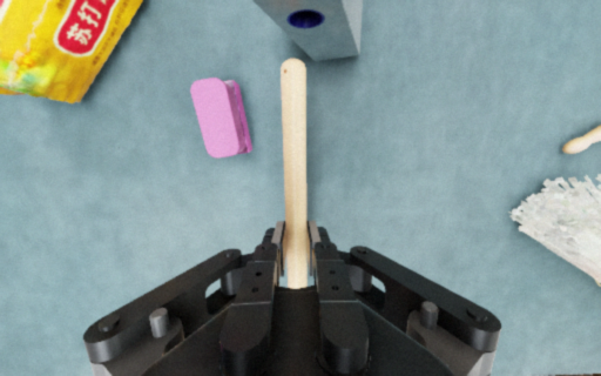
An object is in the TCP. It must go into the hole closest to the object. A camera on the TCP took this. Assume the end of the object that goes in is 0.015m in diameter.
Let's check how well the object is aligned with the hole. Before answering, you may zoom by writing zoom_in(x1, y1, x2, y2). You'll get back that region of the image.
zoom_in(210, 0, 390, 180)
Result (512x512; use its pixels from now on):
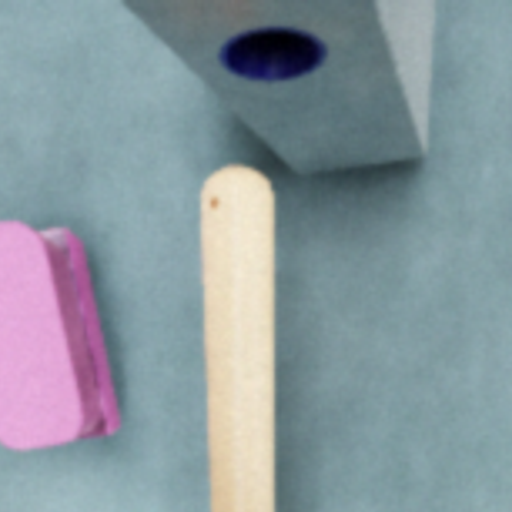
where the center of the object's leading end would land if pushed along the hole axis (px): [234, 50]
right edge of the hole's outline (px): [320, 55]
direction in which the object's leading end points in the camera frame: [-0.01, -0.96, -0.27]
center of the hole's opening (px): [272, 56]
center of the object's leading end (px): [236, 170]
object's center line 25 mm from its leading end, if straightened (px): [239, 300]
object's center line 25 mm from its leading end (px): [239, 300]

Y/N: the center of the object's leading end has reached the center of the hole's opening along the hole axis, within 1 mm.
no
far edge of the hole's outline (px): [271, 78]

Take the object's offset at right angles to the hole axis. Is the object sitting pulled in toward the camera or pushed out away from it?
Pulled in toward the camera, 2.6 mm.

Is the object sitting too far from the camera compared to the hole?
No
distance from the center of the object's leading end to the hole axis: 8.1 mm
